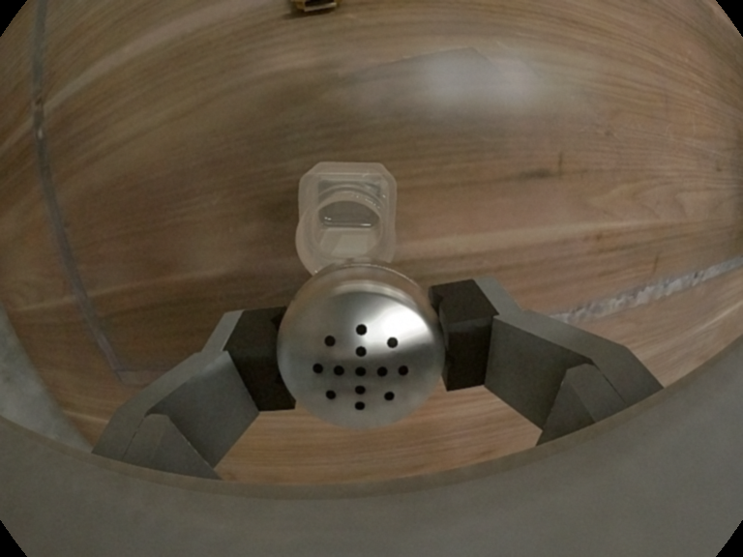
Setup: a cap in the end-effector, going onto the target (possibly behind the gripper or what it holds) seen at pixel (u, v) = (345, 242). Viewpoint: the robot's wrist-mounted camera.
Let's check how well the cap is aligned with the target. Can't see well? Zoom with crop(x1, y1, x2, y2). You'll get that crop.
crop(110, 70, 520, 480)
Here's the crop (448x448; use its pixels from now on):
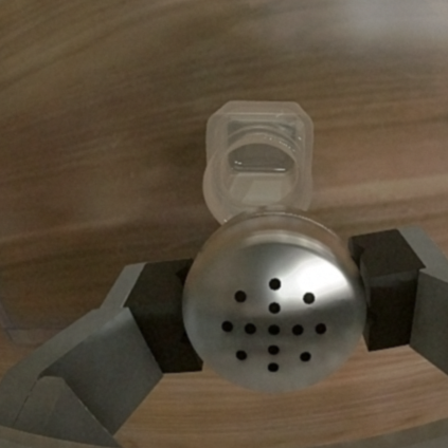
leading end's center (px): [275, 282]
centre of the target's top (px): [257, 188]
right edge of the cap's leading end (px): [351, 281]
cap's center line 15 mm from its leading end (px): [274, 310]
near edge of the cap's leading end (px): [276, 205]
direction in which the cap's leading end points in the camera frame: [-0.02, -0.16, 0.99]
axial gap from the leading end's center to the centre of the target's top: 27.3 mm
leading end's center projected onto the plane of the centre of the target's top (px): [272, 229]
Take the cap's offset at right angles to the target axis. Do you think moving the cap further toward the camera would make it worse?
No
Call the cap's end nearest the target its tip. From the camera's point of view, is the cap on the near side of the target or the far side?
The far side.
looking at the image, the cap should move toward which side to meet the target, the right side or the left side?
the left side
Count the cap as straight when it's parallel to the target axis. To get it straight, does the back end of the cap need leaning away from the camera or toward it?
Away from the camera
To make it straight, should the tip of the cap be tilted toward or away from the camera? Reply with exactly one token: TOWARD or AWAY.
TOWARD
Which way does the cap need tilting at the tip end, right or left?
Left
